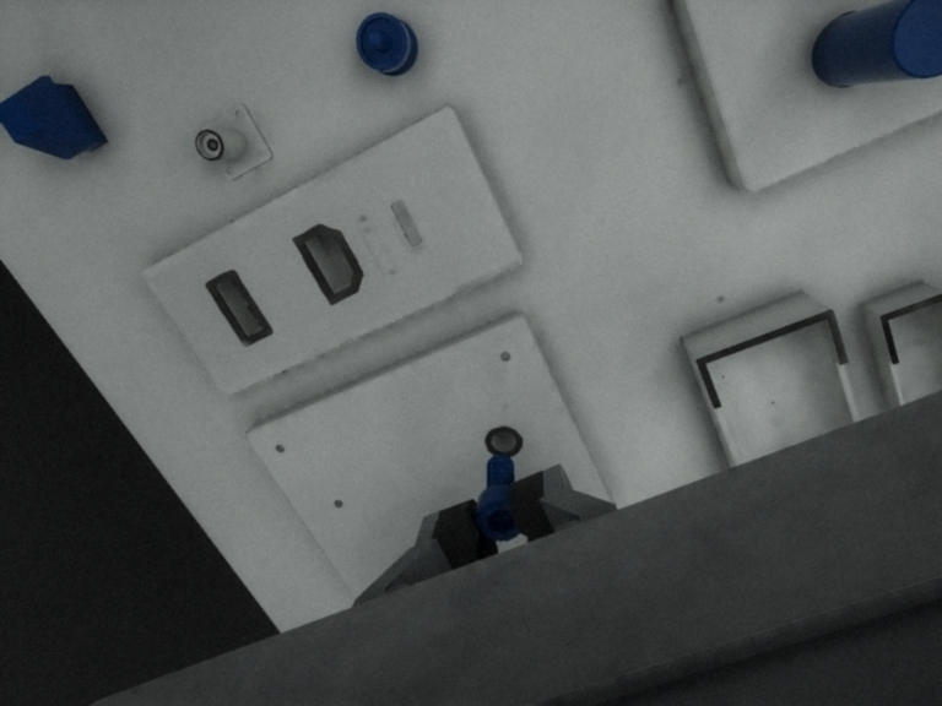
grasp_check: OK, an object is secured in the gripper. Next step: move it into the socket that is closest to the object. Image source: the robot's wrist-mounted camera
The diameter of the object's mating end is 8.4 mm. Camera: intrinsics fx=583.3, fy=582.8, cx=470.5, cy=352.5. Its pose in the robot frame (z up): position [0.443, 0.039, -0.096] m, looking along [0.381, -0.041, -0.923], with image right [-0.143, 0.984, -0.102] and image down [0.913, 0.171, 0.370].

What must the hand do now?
Swing the object's tail end 3° left and 2° away from the camera, pivoting on its leading end. Shift the object 5 mm away from the camera. Then guide it straight in.
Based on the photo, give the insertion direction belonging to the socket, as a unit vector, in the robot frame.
[0.00, 0.00, -1.00]
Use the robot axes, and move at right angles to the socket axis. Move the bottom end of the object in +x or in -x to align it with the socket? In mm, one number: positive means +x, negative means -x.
5
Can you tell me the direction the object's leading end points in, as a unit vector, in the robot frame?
[0.04, -0.05, -1.00]
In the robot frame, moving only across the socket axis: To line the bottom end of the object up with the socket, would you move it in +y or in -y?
+y
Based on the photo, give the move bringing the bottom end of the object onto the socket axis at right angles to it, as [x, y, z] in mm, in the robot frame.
[4.8, 0.7, 0.0]
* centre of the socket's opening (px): (503, 442)
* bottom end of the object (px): (500, 465)
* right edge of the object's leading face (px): (513, 466)
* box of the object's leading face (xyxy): [486, 453, 513, 476]
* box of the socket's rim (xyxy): [491, 431, 516, 453]
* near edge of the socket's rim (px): (504, 431)
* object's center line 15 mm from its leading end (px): (500, 492)
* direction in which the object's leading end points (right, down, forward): [0.05, -0.34, 0.94]
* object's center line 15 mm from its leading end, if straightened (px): (497, 494)
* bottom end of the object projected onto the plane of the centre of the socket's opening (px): (503, 430)
